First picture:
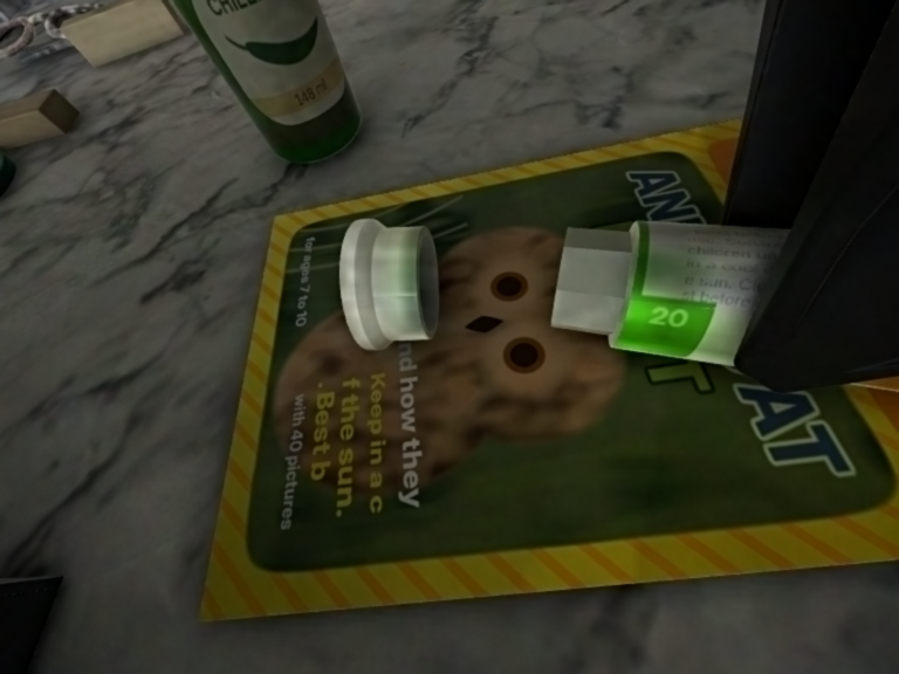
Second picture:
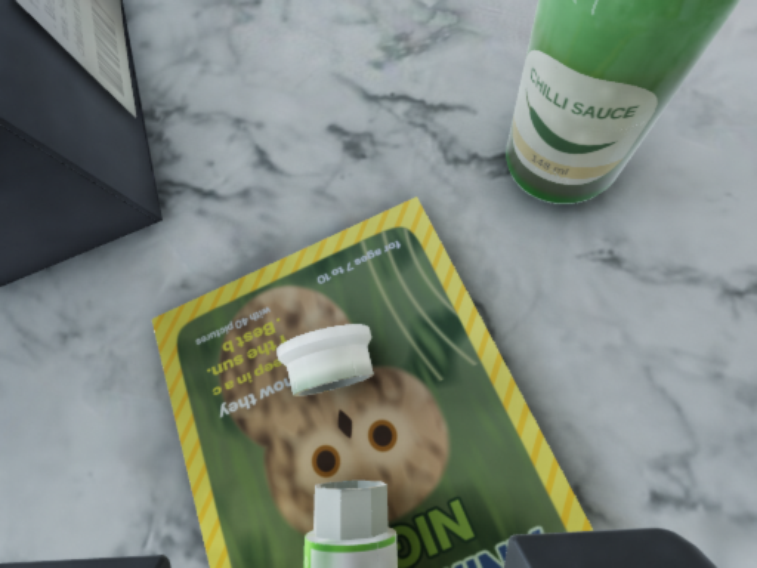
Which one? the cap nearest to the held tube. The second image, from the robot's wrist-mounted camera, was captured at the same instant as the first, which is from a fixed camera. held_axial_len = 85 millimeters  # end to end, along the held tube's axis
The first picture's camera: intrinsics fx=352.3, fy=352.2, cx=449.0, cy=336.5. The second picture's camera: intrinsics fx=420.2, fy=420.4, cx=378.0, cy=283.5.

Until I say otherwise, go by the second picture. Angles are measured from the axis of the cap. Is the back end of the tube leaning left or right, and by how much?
Left, 13°

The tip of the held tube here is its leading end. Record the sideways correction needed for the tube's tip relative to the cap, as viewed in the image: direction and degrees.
Left, 13°

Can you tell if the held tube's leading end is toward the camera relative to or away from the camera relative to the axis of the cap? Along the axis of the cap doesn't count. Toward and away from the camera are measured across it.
Toward

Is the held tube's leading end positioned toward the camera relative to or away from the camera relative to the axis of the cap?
Toward

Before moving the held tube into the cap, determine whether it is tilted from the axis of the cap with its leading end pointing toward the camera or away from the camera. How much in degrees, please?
0°

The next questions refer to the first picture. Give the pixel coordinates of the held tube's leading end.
[558, 279]

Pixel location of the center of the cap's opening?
[429, 284]

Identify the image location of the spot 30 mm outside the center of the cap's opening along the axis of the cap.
[548, 279]

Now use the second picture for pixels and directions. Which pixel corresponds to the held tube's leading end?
[350, 484]

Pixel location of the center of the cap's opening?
[334, 385]

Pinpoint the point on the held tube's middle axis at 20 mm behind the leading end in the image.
[350, 555]

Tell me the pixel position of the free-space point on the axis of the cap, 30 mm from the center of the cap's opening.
[354, 475]

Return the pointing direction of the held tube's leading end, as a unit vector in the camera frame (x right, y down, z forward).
[-0.03, -0.94, 0.33]

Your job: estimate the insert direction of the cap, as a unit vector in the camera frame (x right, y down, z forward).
[-0.25, -0.92, 0.30]

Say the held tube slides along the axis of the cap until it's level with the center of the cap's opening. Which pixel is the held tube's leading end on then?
[328, 386]

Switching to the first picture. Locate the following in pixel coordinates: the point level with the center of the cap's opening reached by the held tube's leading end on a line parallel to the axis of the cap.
[428, 284]
